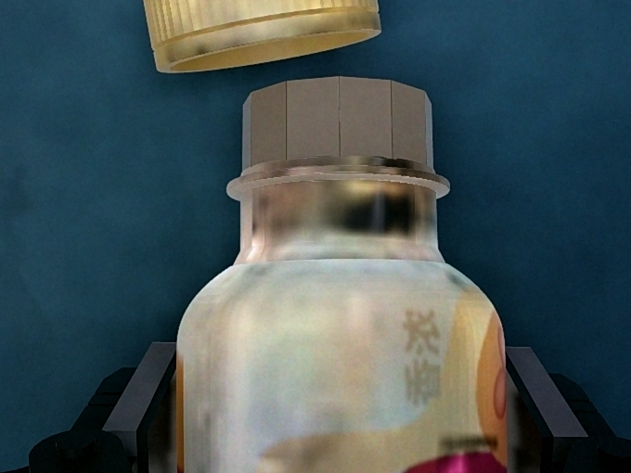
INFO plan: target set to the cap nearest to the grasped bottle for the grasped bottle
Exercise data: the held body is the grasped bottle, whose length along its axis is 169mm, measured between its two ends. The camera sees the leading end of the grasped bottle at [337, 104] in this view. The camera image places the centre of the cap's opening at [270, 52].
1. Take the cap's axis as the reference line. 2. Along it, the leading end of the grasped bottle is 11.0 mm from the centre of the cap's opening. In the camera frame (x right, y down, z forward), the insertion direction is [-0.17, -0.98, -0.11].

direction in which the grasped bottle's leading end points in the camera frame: [-0.01, -0.99, 0.15]
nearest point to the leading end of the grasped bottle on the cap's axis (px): [281, 114]
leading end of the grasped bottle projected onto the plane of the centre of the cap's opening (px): [326, 44]
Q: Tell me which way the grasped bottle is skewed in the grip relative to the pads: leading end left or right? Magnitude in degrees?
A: left, 1 degree
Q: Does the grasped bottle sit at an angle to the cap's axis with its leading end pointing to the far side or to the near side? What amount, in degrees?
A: far side, 15 degrees
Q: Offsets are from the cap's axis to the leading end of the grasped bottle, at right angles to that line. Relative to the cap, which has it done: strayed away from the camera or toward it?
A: away
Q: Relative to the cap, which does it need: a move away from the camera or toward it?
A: toward
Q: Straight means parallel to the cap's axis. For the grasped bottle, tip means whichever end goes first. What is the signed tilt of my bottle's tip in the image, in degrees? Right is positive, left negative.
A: 9°
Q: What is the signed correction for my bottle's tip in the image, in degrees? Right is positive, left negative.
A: -9°
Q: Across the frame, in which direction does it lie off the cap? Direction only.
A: right
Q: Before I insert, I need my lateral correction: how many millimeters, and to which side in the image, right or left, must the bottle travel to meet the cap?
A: 10 mm, left
